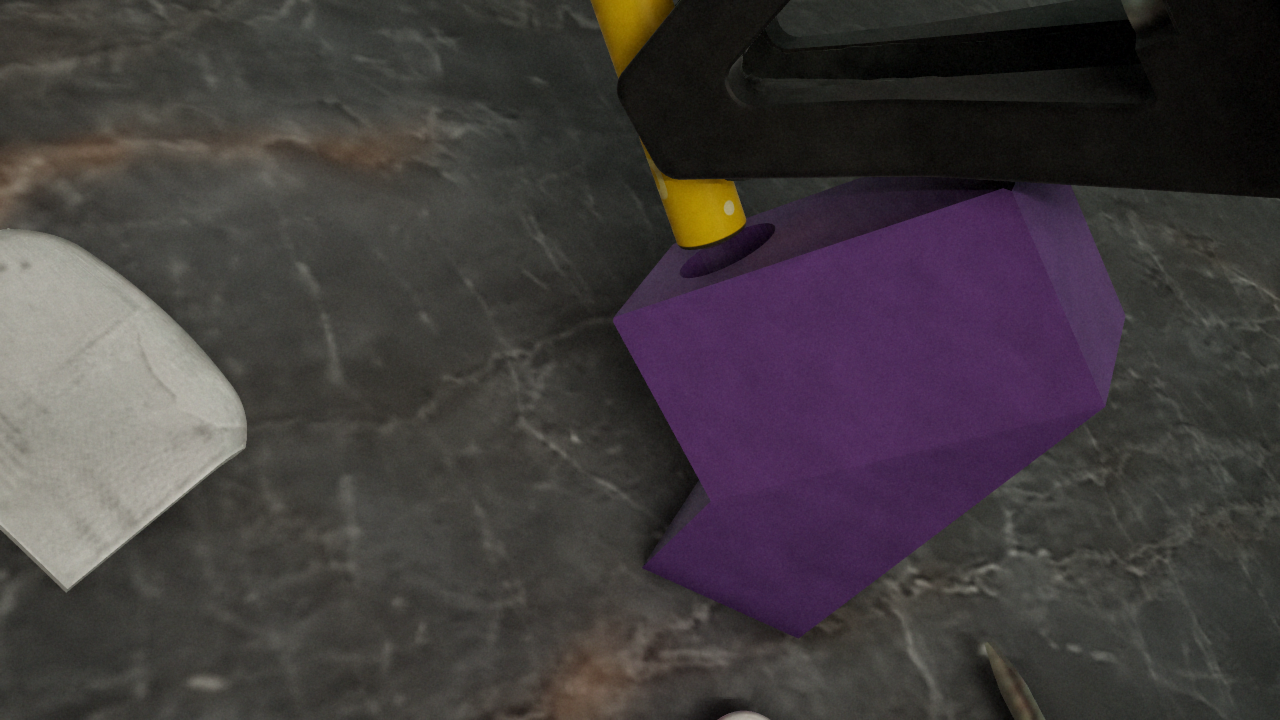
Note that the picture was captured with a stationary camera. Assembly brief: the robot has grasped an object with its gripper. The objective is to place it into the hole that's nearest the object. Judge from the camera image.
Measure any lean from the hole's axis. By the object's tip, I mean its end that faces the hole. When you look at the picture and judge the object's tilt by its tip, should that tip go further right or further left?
The tip should go further right.
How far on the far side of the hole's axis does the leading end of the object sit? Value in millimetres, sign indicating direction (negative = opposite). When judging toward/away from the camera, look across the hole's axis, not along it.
-3.2
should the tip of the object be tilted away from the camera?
no
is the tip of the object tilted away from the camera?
yes
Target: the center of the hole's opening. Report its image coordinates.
(727, 250)
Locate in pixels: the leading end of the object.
(714, 239)
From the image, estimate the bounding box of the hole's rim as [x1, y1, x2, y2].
[679, 223, 775, 277]
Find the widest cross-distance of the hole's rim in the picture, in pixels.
106
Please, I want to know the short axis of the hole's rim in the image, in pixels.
28
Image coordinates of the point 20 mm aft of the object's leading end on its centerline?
(667, 104)
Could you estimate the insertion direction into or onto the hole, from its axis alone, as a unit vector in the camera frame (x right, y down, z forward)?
[0.46, 0.84, 0.30]
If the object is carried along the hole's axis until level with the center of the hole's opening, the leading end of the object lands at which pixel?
(724, 258)
